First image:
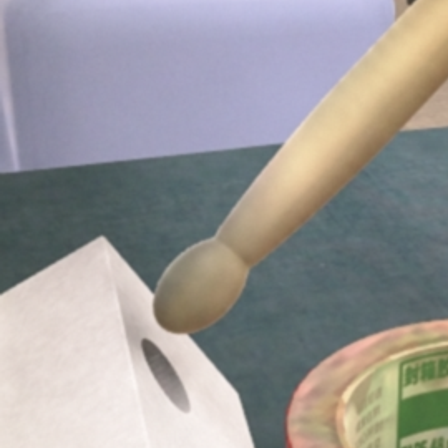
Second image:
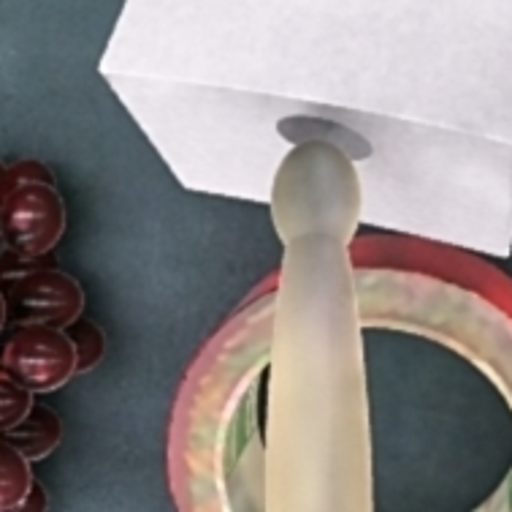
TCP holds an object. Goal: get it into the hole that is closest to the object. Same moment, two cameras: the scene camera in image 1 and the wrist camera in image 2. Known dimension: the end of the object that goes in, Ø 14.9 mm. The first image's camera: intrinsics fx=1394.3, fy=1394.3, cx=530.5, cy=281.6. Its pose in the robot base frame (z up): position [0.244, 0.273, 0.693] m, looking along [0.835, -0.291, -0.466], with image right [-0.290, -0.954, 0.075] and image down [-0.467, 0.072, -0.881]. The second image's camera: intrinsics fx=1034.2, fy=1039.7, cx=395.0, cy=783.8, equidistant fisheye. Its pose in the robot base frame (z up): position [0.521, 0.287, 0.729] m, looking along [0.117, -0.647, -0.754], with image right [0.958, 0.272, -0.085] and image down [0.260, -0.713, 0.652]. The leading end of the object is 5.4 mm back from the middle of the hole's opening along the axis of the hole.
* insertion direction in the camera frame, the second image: [0.28, -0.94, -0.18]
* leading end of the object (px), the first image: [161, 327]
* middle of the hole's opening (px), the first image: [166, 375]
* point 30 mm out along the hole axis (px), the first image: [291, 302]
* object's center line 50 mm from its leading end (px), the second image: [317, 412]
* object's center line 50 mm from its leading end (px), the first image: [328, 150]
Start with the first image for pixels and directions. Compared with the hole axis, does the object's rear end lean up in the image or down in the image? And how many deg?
up, 17 degrees
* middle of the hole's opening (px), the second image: [324, 138]
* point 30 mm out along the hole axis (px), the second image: [274, 286]
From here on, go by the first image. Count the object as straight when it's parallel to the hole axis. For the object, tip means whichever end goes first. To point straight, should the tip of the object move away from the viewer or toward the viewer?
away
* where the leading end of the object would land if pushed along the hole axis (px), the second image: [325, 116]
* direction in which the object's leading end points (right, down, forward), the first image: [-0.66, 0.74, -0.16]
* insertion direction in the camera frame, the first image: [-0.86, 0.51, -0.02]
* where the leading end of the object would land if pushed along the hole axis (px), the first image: [138, 341]
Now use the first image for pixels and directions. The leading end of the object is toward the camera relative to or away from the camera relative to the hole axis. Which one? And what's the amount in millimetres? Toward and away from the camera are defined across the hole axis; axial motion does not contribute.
toward, 4.5 mm
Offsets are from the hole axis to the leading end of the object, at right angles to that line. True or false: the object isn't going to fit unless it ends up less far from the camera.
False
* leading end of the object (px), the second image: [316, 143]
